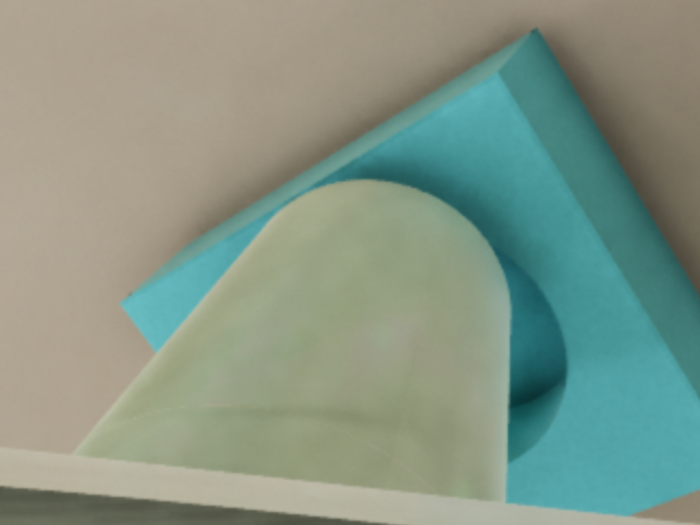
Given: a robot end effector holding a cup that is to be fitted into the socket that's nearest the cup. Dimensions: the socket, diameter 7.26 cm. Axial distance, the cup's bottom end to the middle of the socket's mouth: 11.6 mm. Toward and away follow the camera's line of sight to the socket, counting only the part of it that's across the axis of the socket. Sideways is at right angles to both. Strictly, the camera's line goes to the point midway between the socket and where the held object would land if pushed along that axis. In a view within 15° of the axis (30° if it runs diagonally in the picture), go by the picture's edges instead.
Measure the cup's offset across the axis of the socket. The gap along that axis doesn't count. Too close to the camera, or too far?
Too close.
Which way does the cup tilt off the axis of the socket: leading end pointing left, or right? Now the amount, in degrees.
8° left
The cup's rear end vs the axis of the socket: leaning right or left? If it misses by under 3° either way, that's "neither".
right
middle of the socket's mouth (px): [425, 355]
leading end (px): [376, 302]
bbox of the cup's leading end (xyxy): [248, 178, 509, 414]
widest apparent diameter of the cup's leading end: 266 px
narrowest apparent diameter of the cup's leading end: 231 px
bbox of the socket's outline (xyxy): [293, 221, 567, 476]
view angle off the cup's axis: 30°
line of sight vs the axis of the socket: 32°
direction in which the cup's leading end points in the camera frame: [0.17, -0.50, 0.85]
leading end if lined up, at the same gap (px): [412, 376]
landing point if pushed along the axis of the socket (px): [391, 282]
